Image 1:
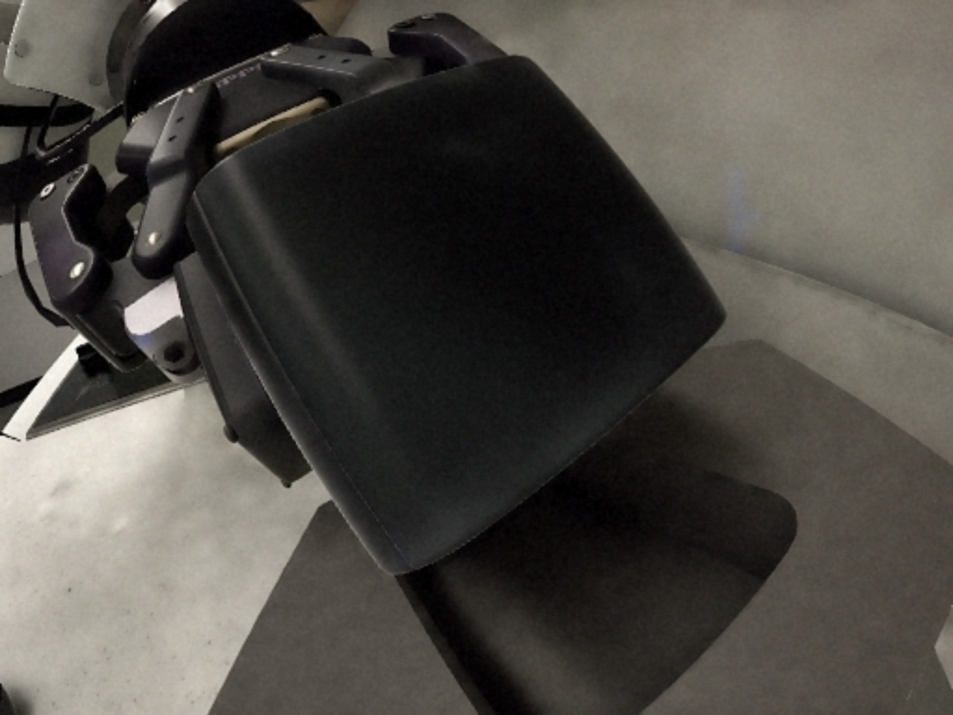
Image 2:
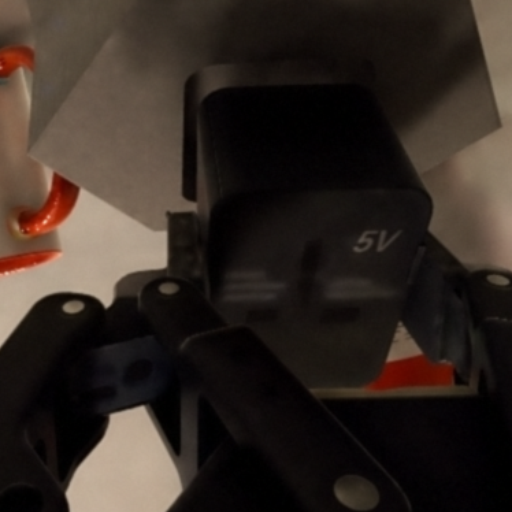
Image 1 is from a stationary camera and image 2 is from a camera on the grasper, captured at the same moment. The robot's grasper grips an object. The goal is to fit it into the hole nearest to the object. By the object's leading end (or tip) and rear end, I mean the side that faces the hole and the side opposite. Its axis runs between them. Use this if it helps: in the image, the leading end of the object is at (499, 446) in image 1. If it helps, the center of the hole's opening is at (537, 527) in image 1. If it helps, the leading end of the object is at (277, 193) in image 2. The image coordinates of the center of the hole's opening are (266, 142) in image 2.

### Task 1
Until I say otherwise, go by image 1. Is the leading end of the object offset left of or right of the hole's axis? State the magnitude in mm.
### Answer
0.4 mm right
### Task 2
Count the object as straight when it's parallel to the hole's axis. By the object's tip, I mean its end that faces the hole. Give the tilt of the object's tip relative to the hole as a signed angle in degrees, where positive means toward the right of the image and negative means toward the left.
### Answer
+8°
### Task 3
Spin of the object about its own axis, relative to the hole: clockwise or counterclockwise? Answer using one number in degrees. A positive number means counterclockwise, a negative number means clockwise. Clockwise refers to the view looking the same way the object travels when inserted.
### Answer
0
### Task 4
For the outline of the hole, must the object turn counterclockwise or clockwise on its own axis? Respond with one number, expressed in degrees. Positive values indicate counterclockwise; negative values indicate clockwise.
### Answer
0
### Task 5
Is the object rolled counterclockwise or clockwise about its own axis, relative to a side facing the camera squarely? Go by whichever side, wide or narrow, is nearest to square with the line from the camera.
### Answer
counterclockwise
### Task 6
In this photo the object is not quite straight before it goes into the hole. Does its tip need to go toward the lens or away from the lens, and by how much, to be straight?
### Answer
Away from the lens, 19°
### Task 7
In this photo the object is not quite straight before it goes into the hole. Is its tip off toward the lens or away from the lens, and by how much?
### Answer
Toward the lens, 19°
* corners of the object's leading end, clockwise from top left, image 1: (372, 509), (530, 399), (755, 298), (390, 599)
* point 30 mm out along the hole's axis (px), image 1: (466, 382)
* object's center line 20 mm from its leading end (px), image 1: (430, 343)
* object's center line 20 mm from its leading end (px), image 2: (290, 244)
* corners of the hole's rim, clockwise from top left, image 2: (184, 66), (387, 55), (323, 195), (181, 204)
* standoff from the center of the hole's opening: 17.7 mm
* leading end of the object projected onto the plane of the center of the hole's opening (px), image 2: (268, 141)
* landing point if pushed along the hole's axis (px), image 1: (538, 524)
